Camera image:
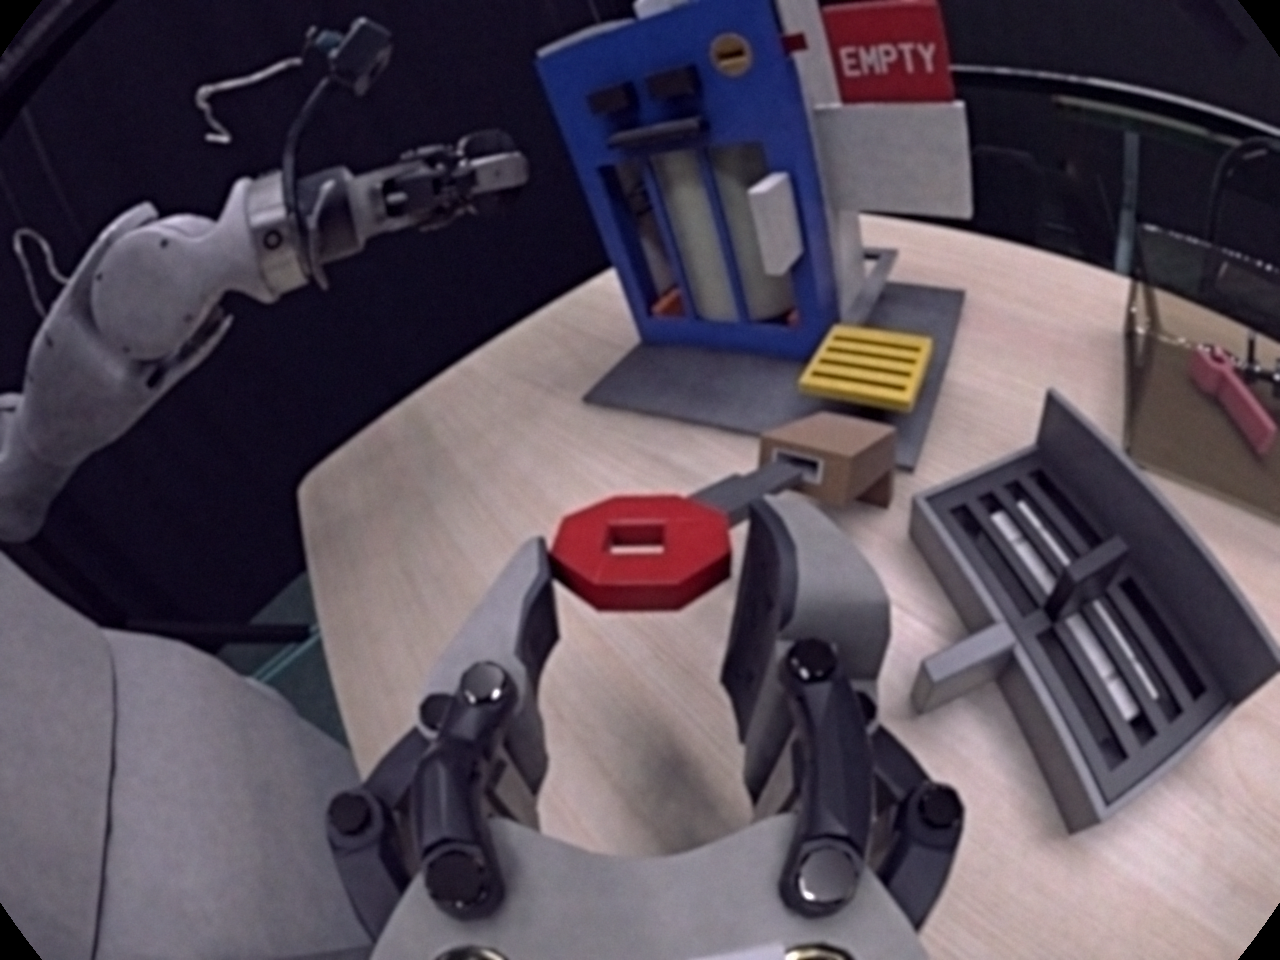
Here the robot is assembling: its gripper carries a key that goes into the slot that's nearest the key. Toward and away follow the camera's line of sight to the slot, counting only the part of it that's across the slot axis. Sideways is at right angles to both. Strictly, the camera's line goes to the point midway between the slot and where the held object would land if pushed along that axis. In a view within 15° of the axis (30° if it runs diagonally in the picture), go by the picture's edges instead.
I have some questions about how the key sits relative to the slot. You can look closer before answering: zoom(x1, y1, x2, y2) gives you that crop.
zoom(690, 380, 900, 590)
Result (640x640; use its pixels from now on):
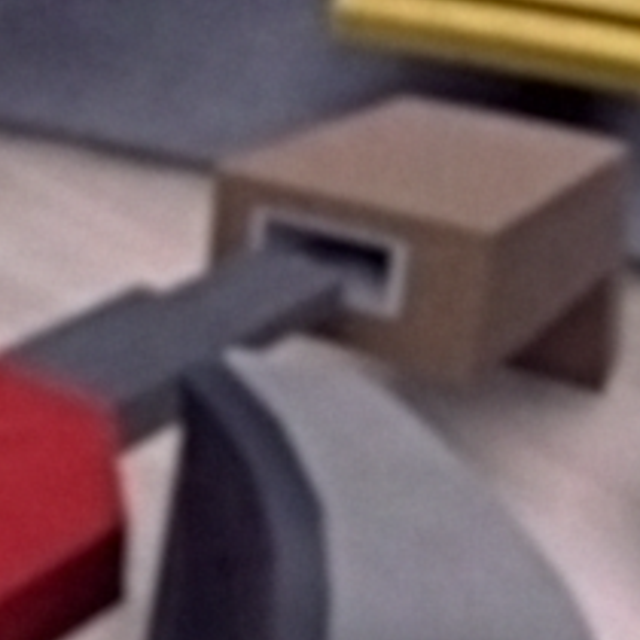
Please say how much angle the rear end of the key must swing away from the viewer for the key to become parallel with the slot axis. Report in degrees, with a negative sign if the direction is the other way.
-8
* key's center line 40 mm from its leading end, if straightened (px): (102, 375)
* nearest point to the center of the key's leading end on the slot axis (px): (305, 271)
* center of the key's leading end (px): (308, 271)
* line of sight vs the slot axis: 29°
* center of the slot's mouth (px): (324, 261)
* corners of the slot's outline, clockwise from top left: (263, 213), (395, 246), (387, 310), (256, 275)
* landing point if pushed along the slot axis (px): (327, 261)
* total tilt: 8°
